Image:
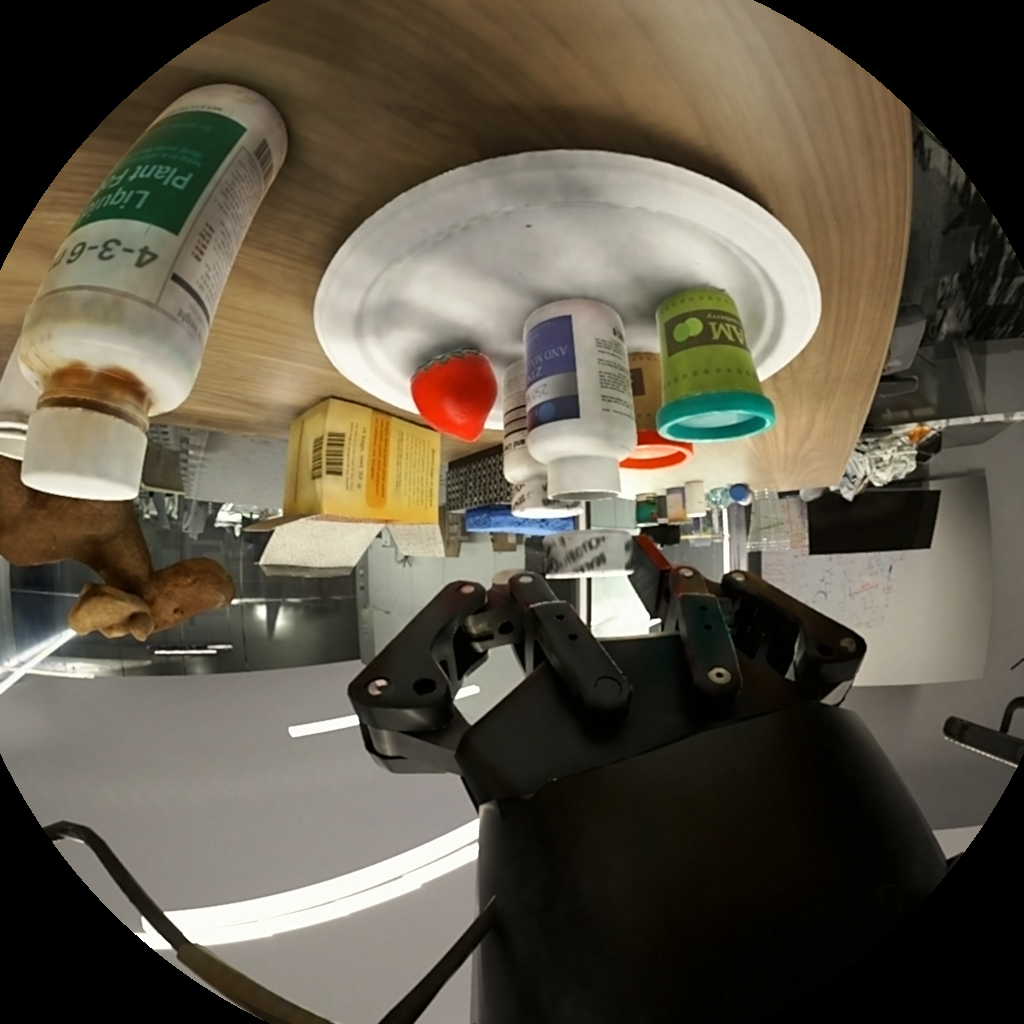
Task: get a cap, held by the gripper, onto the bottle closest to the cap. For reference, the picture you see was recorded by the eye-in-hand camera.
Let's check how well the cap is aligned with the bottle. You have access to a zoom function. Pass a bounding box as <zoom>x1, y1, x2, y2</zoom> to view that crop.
<zoom>510, 460, 650, 600</zoom>
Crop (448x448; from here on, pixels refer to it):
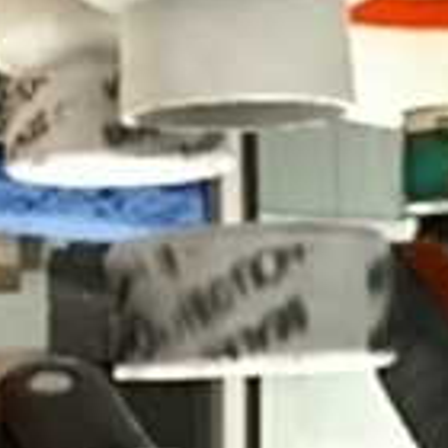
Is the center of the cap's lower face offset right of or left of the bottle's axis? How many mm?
0.5 mm right
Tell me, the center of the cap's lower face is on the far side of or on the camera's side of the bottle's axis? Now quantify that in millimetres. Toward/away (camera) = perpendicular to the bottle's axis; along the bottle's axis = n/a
Hard to tell from this view: probably between 1.0 mm to the far side and 15.0 mm to the far side. I'd look again from closer, or from another side.
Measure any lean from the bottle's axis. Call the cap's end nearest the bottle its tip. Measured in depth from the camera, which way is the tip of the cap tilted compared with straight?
Away from the camera
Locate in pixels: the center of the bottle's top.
(239, 116)
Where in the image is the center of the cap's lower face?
(246, 239)
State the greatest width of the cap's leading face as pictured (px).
280
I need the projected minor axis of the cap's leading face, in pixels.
33
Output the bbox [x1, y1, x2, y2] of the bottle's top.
[121, 98, 358, 131]
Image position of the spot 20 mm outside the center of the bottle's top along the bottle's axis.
(243, 272)
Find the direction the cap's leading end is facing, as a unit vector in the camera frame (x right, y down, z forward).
[-0.02, -0.98, 0.18]
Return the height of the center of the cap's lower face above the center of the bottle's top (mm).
15.5
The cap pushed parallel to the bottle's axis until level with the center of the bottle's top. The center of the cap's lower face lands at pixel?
(243, 124)
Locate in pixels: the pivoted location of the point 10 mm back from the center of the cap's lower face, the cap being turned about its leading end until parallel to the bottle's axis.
(248, 313)
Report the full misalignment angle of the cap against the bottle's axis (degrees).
5
